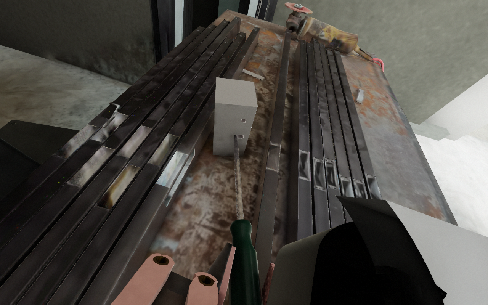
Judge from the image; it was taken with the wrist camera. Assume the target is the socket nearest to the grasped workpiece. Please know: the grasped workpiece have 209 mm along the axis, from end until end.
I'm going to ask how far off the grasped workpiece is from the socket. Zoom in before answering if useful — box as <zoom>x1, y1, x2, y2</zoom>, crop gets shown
<zoom>180, 90, 280, 190</zoom>
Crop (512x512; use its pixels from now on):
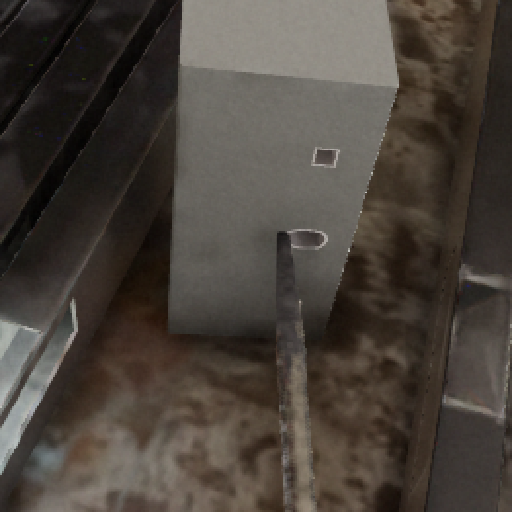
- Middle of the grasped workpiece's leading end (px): [283, 232]
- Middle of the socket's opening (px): [306, 239]
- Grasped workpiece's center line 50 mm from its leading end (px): [291, 362]
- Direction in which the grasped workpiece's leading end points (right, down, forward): [-0.07, -0.67, 0.74]
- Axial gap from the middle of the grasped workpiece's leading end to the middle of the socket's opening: 1 mm
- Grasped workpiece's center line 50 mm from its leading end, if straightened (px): [289, 391]
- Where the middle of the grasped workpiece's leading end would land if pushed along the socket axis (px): [283, 230]
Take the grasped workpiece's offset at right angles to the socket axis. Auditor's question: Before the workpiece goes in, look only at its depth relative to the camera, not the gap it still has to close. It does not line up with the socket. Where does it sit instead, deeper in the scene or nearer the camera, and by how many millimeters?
Nearer the camera, 4 mm
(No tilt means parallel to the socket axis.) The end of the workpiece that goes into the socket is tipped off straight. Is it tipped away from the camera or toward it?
away
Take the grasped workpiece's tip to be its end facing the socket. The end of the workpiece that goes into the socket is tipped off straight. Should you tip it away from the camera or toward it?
toward
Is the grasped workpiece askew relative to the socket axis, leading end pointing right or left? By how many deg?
Left, 1 degree
